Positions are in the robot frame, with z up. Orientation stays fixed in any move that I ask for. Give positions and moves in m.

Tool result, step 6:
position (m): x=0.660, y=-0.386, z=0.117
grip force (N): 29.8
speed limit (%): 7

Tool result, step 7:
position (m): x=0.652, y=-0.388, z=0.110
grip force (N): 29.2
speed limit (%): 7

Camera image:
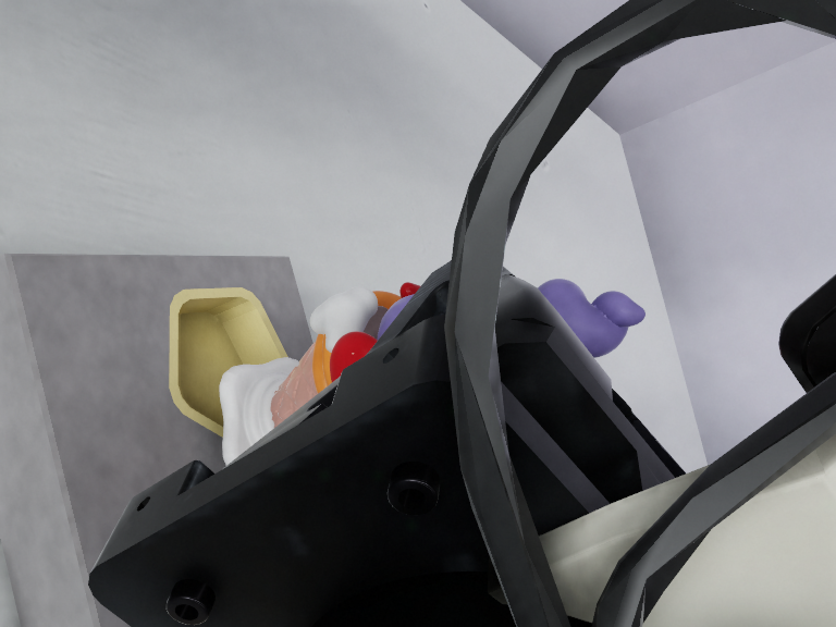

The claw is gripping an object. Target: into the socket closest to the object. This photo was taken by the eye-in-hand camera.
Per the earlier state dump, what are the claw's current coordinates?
x=0.652, y=-0.388, z=0.110

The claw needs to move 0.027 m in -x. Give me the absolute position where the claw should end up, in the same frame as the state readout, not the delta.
x=0.625, y=-0.388, z=0.110

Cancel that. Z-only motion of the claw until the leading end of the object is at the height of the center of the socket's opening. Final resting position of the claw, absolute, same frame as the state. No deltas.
x=0.652, y=-0.388, z=0.101
